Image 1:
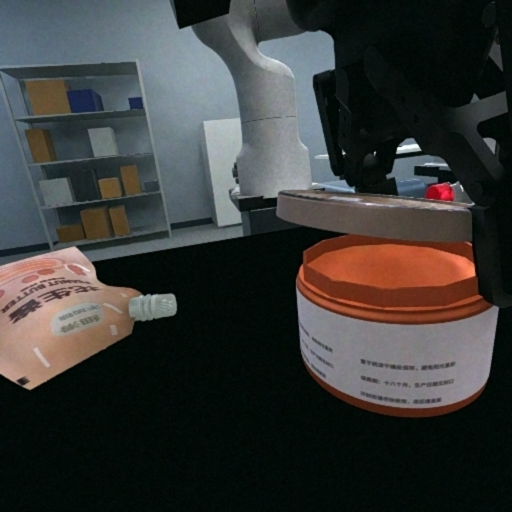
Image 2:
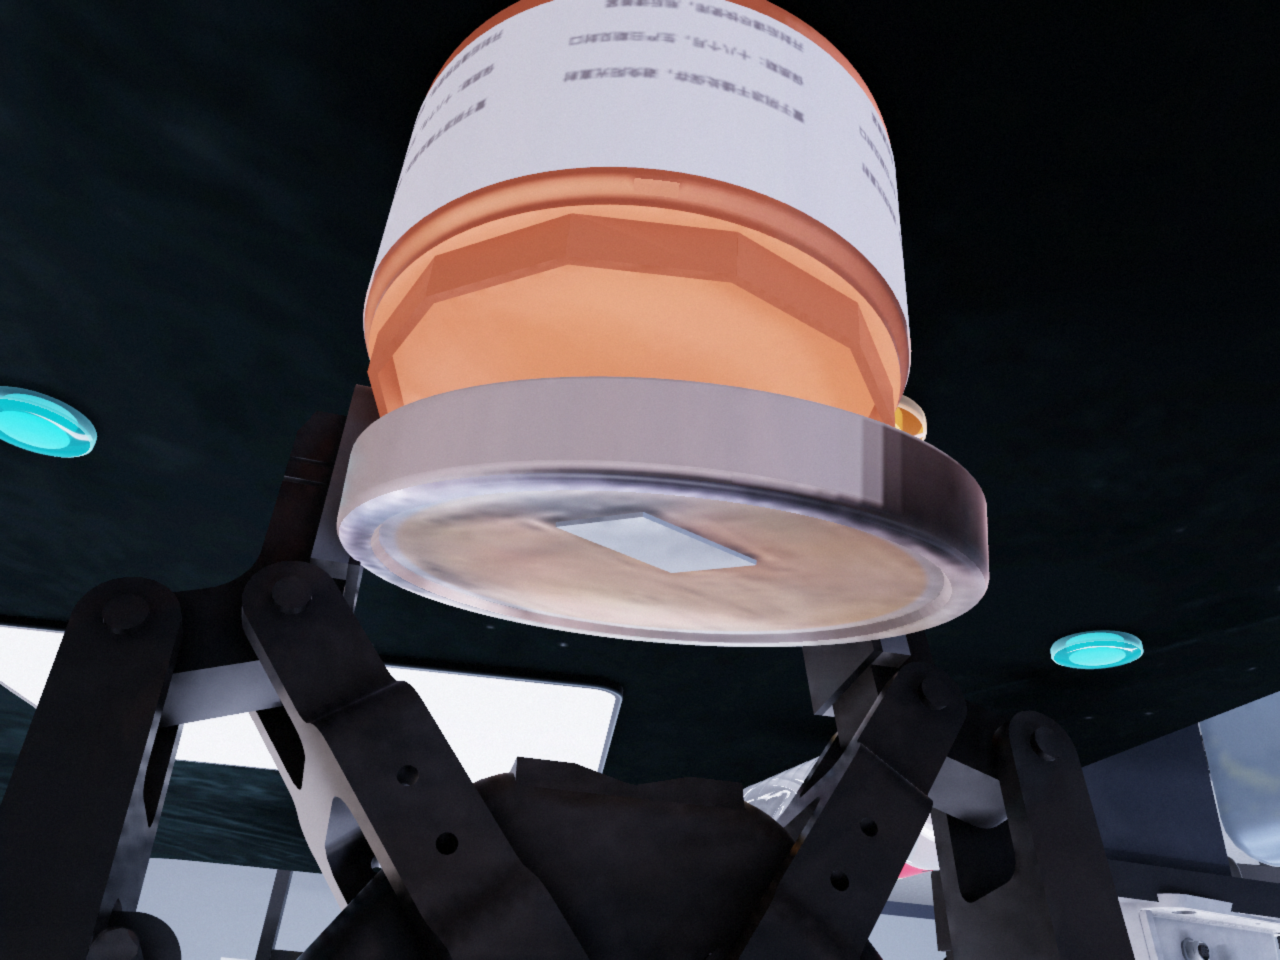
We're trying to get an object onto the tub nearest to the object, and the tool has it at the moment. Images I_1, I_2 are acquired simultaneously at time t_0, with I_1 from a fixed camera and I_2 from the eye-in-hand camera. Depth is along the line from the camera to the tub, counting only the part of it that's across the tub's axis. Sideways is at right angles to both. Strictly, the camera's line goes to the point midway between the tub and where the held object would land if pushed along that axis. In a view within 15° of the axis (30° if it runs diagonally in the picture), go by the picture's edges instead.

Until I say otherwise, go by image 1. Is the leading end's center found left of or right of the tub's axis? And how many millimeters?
7.3 mm left
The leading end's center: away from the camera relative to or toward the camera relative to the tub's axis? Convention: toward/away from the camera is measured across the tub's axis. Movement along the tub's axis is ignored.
away
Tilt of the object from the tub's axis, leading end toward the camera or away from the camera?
toward
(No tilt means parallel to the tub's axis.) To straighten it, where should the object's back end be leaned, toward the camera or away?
It should be leaned toward the camera.
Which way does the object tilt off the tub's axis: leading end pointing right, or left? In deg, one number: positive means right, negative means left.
-8
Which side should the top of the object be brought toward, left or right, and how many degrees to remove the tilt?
Left, 8°
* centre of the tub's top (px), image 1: (387, 253)
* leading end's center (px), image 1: (371, 221)
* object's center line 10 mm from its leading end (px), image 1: (374, 199)
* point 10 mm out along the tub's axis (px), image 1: (388, 232)
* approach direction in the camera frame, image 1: [0.10, 0.95, 0.31]
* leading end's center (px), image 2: (663, 512)
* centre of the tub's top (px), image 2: (629, 438)
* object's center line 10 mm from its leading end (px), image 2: (657, 581)
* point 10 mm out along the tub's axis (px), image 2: (623, 495)
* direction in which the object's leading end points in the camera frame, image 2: [0.09, -0.94, 0.34]
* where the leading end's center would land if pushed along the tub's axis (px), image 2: (669, 425)
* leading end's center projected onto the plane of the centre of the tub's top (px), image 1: (370, 252)
